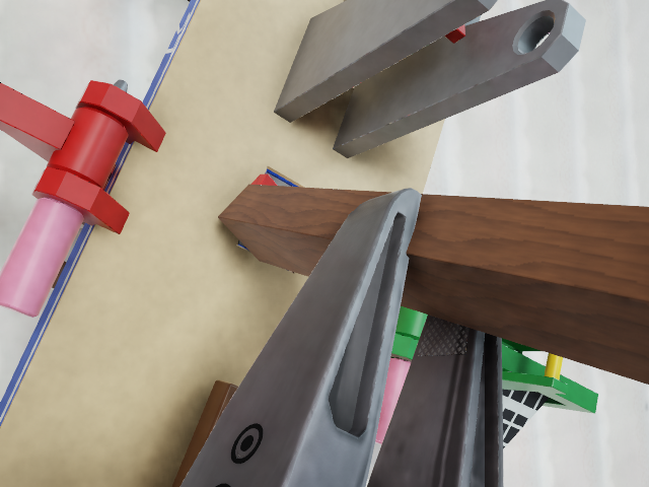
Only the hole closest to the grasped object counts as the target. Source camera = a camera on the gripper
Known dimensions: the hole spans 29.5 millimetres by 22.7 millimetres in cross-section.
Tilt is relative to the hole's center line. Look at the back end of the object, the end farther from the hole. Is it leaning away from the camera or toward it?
Toward it

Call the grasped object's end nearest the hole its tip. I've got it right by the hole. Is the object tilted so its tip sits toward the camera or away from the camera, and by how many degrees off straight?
Tip away from the camera, 5°

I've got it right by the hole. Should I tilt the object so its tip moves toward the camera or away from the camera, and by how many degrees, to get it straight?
Tip toward the camera, 5°

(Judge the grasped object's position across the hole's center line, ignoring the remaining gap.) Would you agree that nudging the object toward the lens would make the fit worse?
Yes

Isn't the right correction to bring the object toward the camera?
No

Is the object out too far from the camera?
No

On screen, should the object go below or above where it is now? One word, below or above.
below

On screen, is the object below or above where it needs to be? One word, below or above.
above

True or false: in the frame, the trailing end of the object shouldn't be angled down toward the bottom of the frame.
True

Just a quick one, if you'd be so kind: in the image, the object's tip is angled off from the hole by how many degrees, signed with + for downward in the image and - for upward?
-10°

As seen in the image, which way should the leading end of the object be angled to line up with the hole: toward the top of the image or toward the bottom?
bottom

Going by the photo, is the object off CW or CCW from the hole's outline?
It's off 19° CW.

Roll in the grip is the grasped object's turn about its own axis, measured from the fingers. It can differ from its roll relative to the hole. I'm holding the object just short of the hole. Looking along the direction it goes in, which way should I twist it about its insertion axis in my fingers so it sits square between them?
Counterclockwise

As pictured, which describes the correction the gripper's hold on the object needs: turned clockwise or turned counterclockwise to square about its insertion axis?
It needs to be turned counterclockwise.
